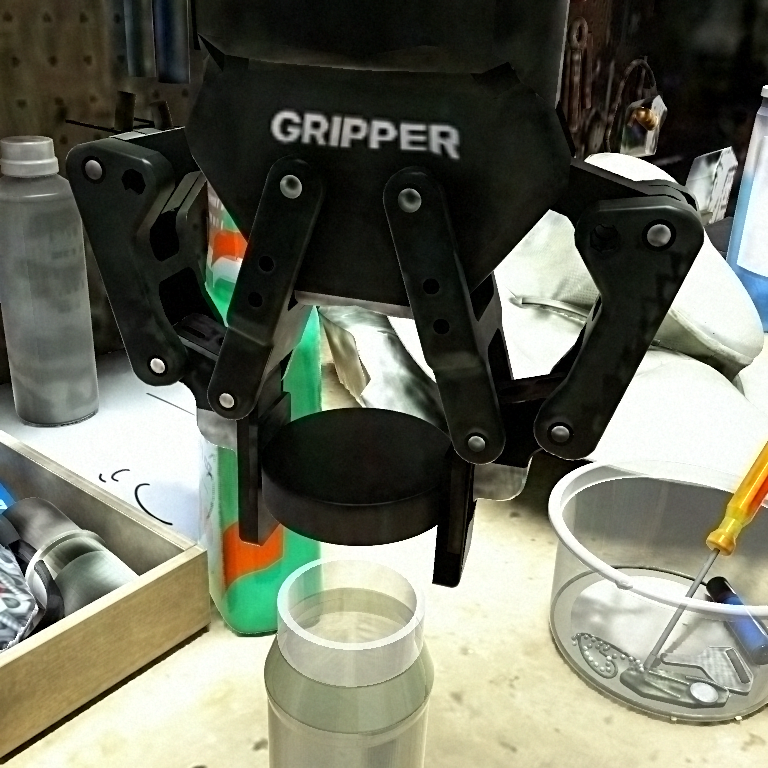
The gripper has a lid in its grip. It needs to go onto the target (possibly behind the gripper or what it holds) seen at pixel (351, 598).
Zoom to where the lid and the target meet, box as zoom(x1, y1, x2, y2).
zoom(120, 340, 480, 700)
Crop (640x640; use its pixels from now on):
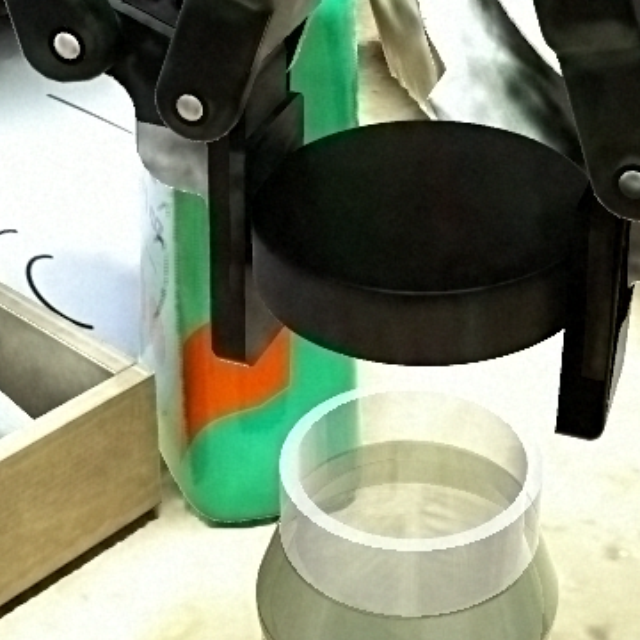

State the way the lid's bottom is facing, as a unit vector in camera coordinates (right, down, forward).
[-0.02, 0.90, 0.43]

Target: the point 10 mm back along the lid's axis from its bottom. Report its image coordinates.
(426,205)

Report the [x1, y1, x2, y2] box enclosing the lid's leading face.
[254, 180, 598, 368]

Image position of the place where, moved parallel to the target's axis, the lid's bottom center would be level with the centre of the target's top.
(419,449)

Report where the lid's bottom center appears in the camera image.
(426,264)

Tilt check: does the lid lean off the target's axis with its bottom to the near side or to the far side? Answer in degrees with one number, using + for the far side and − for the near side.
1.4

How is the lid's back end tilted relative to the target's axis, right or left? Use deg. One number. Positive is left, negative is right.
1.4

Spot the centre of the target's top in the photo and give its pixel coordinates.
(412,459)

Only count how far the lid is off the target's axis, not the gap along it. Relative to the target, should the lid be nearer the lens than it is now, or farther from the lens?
Nearer

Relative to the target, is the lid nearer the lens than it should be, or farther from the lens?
Farther

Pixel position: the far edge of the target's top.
(415,380)
